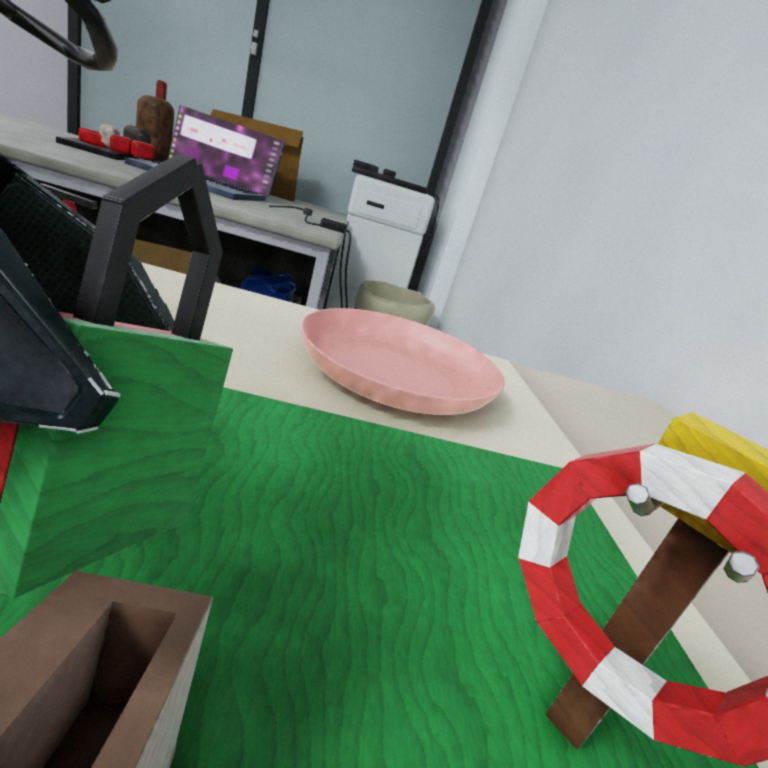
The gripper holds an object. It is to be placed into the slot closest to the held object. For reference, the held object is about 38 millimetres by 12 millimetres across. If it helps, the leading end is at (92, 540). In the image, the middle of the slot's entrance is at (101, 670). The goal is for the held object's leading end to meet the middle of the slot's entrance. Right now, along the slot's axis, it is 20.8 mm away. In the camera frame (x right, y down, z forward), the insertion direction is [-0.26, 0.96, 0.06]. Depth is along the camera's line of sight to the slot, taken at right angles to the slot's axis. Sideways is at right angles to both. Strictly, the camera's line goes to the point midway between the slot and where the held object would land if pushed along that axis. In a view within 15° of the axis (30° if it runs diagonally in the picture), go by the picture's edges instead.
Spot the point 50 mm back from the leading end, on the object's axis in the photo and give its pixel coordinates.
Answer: (163, 262)
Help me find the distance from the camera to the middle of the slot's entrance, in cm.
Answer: 10.7 cm
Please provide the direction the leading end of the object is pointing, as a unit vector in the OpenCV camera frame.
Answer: [-0.27, 0.96, 0.05]
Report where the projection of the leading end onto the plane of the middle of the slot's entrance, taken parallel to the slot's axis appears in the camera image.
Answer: (65, 650)
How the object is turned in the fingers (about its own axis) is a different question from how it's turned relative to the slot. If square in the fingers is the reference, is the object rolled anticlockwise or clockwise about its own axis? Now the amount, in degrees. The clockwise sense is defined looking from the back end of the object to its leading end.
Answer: Clockwise, 19°
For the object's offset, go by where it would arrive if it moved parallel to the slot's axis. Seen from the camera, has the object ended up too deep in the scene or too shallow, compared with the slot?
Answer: Too deep
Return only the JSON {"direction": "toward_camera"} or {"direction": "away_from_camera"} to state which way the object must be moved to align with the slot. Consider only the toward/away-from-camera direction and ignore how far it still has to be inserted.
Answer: {"direction": "toward_camera"}
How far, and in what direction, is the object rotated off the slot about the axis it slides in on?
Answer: 19 degrees clockwise
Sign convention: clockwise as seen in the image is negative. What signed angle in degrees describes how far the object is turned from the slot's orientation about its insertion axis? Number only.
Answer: -19
